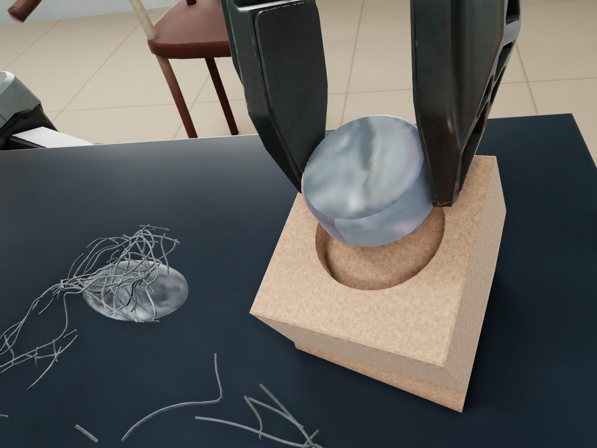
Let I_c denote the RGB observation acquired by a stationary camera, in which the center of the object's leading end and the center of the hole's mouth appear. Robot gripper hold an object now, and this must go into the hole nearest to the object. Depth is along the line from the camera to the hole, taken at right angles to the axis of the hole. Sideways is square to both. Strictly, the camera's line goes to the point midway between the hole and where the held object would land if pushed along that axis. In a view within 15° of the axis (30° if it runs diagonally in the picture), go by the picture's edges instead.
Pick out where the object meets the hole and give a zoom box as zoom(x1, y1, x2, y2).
zoom(230, 50, 530, 350)
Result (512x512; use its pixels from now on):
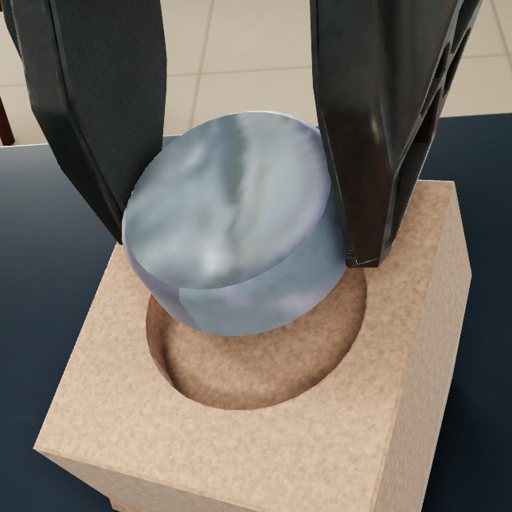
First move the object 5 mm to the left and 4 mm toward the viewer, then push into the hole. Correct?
Yes. It's already straight, so go ahead.
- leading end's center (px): x=249, y=241
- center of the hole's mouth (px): x=250, y=303
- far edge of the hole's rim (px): x=205, y=227
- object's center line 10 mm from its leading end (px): x=230, y=208
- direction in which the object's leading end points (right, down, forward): [0.43, 0.49, 0.76]
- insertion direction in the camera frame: [0.43, 0.47, 0.77]
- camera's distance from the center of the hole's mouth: 14.7 cm
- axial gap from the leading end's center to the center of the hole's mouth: 10 mm
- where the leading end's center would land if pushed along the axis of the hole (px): x=266, y=272
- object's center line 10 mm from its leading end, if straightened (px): x=230, y=209
